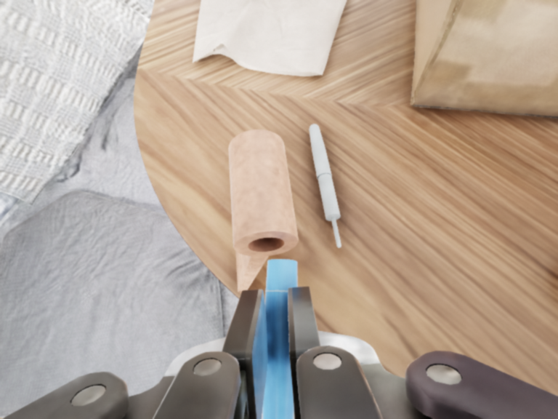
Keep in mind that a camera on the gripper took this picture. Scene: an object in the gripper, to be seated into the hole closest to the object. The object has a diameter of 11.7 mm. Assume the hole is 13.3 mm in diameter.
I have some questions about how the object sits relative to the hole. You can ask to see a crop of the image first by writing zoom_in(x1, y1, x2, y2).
zoom_in(170, 190, 380, 400)
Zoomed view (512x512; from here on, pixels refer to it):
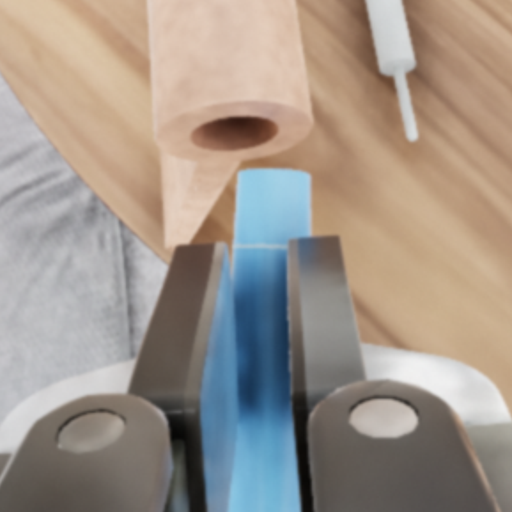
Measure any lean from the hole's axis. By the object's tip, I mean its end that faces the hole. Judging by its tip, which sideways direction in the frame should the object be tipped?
Left
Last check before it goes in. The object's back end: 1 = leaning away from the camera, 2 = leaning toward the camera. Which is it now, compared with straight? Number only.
1
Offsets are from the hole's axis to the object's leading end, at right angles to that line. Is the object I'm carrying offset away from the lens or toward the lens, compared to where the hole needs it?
It's offset toward the lens.
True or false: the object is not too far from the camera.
True
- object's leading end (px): (274, 173)
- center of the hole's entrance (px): (234, 134)
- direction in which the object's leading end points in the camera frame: [0.03, -0.96, 0.28]
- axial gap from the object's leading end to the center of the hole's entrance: 7.8 mm
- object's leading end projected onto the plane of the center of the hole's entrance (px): (267, 122)
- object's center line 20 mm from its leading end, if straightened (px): (291, 319)
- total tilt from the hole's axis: 15°
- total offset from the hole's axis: 5.9 mm
